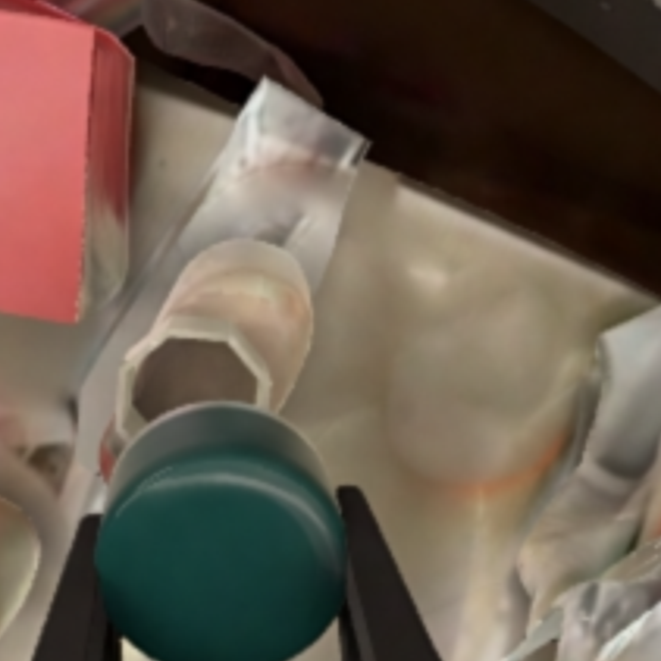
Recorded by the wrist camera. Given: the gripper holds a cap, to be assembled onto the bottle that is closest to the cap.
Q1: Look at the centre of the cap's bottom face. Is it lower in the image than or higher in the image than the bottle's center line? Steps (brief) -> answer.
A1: Leading end at (219, 508), bottle at (192, 406)
Gap along the axis ≈ 29.5 mm
Pushed straight on, it lands at (221, 455)
Its miss has a component of 49.0 px down in the image
Scale that way ≈ 5.23 px/mm
Offset = 49.0 / 5.23 = 9.4 mm
So: Lower
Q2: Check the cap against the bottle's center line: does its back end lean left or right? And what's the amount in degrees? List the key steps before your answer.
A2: Leading end at (219, 508)
20 mm back along its center line: (223, 569)
If it were straight, that would be at (218, 557)
The difference has a component of 4.9 px right
At about 7.31 px/mm, that's 4.9 / 7.31 = 0.7 mm
Its back end leans asin(0.7 / 20) = 2° that way, so its leading end points left
So: 2 degrees right
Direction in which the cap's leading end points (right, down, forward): [0.00, -0.35, 0.94]
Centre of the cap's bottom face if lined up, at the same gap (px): (185, 450)
